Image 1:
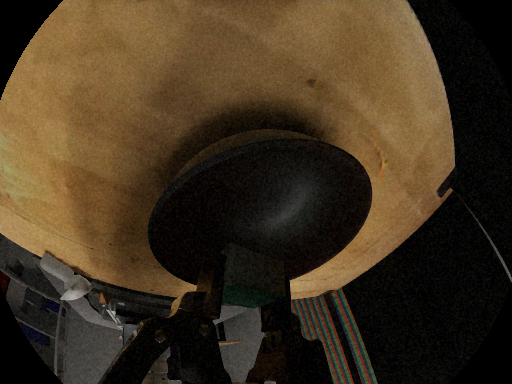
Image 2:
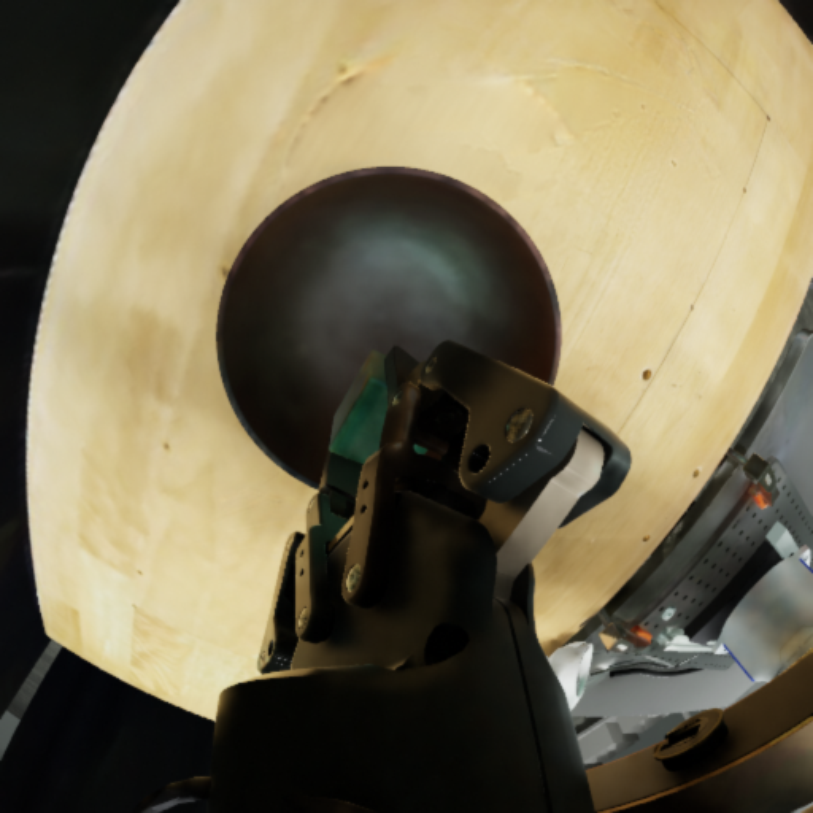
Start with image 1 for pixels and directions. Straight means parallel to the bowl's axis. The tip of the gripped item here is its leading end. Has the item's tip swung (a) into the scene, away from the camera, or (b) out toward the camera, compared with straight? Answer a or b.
a

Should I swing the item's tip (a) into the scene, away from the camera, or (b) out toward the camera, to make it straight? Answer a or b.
b

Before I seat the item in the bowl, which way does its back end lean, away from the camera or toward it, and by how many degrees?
Toward the camera, by 2 degrees.

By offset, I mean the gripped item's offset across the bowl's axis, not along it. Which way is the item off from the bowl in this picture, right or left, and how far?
Left, 19.9 mm

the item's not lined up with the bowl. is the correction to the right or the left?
to the right

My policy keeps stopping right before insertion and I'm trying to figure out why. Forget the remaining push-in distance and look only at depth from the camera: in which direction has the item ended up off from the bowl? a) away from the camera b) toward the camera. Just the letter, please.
b

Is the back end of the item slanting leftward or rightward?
It slants leftward.
